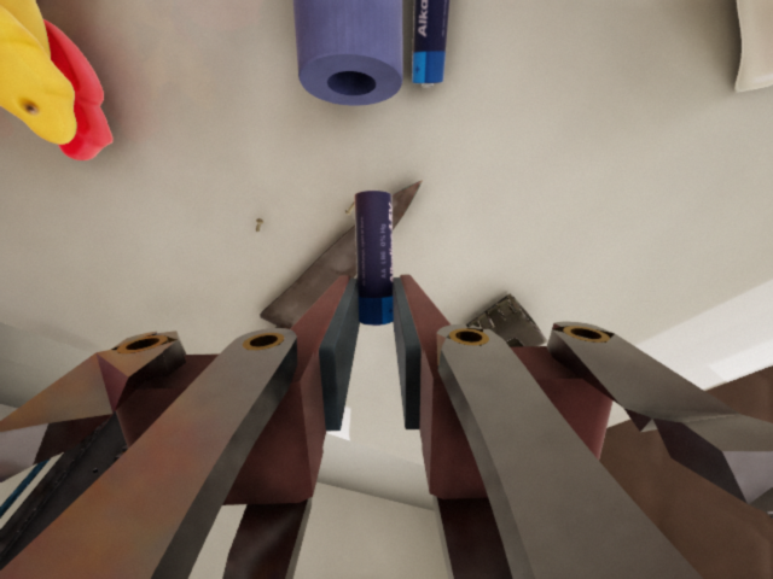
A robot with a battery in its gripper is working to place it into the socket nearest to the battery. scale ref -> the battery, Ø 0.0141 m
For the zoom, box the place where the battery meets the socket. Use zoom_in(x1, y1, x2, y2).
zoom_in(190, 0, 550, 360)
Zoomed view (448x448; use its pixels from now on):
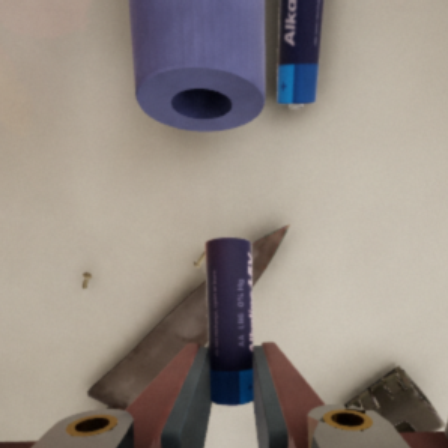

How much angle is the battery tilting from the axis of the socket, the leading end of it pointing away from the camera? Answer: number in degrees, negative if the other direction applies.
+4.7

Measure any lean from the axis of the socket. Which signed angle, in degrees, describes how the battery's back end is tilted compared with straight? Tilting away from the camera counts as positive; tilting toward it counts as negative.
-4.7°

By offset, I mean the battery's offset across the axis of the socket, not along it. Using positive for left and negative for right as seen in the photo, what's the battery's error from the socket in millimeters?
-6.3 mm

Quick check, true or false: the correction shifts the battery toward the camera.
True
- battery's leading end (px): [228, 241]
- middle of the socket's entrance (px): [201, 105]
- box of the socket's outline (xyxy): [171, 88, 231, 119]
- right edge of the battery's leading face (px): [251, 241]
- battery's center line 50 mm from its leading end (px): [232, 404]
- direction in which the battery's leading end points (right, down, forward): [-0.02, -0.99, -0.13]
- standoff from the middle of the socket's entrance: 35.5 mm
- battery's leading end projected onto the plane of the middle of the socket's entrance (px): [224, 108]
